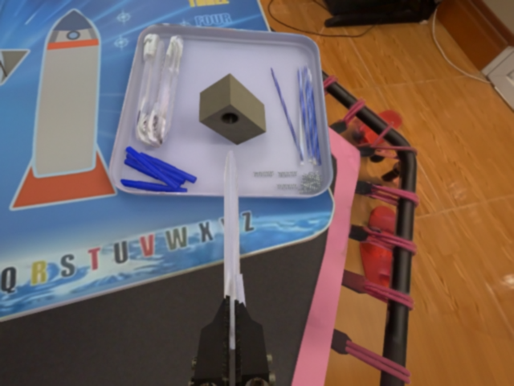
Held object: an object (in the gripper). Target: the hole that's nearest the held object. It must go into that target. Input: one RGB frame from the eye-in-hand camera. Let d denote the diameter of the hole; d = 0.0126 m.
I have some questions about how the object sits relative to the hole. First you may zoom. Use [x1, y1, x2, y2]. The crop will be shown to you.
[170, 90, 290, 210]
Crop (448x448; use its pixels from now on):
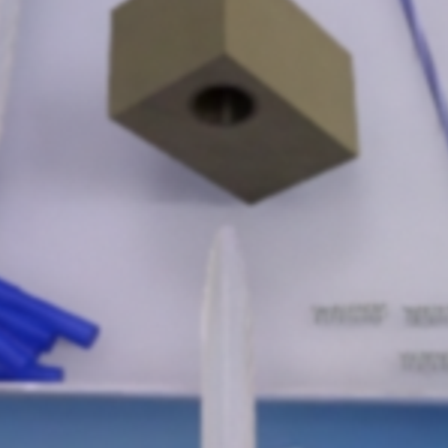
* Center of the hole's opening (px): [223, 105]
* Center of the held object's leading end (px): [226, 230]
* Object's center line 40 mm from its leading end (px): [228, 420]
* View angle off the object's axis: 61 degrees
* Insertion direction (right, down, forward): [-0.05, -0.93, 0.36]
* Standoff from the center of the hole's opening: 31.0 mm
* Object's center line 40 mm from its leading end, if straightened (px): [229, 420]
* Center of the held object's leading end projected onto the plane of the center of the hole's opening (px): [224, 100]
